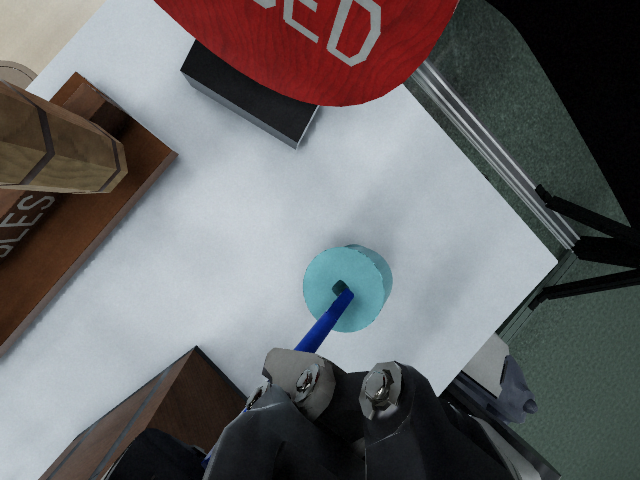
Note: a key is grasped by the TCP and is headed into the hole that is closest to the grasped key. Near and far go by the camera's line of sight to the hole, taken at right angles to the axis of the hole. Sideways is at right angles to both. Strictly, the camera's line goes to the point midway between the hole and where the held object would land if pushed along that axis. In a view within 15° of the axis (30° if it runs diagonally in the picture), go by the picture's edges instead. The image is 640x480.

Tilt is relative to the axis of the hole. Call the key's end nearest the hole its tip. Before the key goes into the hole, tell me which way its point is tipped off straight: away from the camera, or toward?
Toward
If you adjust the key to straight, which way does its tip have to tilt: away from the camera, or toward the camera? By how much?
Away from the camera, 20 degrees
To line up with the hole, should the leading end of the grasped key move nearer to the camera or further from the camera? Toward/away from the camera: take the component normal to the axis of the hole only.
Further
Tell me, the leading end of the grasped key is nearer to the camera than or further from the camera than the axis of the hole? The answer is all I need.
Nearer
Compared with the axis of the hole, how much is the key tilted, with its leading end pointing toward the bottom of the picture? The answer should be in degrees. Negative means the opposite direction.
-13
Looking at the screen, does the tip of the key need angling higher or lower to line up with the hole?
Lower
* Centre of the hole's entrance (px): x=340, y=289
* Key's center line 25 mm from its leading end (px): x=332, y=314
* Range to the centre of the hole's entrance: 17.1 cm
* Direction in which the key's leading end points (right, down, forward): [0.49, -0.33, 0.81]
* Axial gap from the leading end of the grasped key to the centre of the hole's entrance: 2.4 mm
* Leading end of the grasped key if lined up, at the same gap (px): x=339, y=289
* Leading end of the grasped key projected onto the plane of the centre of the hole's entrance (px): x=349, y=292
